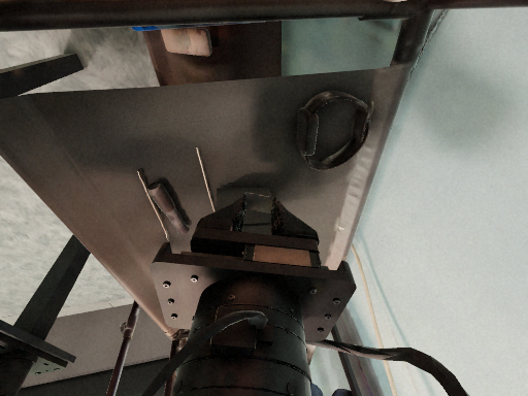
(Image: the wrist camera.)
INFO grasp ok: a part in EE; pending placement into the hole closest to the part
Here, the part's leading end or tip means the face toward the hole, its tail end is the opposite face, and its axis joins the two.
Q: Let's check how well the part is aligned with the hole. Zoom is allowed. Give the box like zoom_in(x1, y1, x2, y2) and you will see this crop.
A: zoom_in(190, 150, 300, 260)
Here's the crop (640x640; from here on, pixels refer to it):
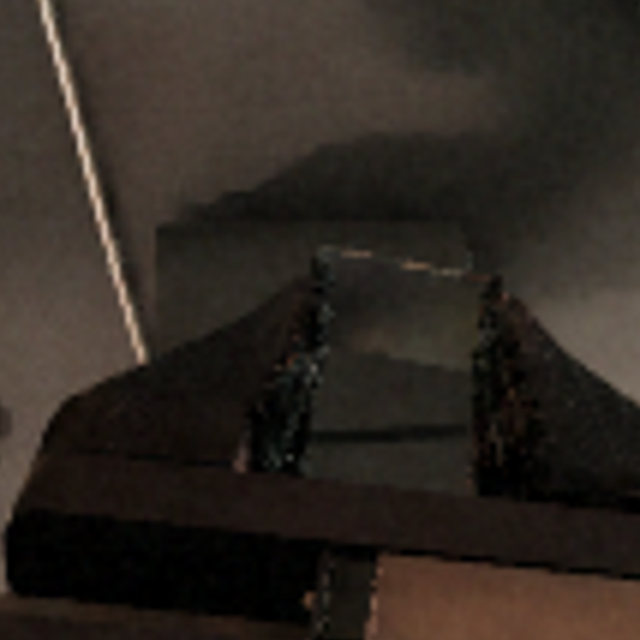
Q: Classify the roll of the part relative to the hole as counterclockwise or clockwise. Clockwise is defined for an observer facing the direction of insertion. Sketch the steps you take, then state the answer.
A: Across its leading end, its midline runs from [311, 340] to [485, 373]
Matched to the hole, that would run from [309, 360] to [484, 354]
So it's rolled about 19° clockwise
Answer: Clockwise
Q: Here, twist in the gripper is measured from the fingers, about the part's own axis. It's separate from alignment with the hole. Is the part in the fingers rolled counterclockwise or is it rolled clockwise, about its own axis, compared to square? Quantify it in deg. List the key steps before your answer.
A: Across its leading end, its midline runs from [311, 340] to [485, 373]
Square in the fingers, that would run from [309, 347] to [486, 366]
So it's rolled about 7° clockwise
Answer: 7° clockwise
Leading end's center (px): [398, 357]
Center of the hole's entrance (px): [390, 435]
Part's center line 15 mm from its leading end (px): [406, 287]
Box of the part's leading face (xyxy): [310, 337, 486, 377]
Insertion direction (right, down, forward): [-0.11, 0.78, 0.62]
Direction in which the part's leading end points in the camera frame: [-0.11, 0.78, 0.62]
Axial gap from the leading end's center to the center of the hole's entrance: 18.8 mm
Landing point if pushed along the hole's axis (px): [388, 436]
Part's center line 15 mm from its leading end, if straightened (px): [406, 287]
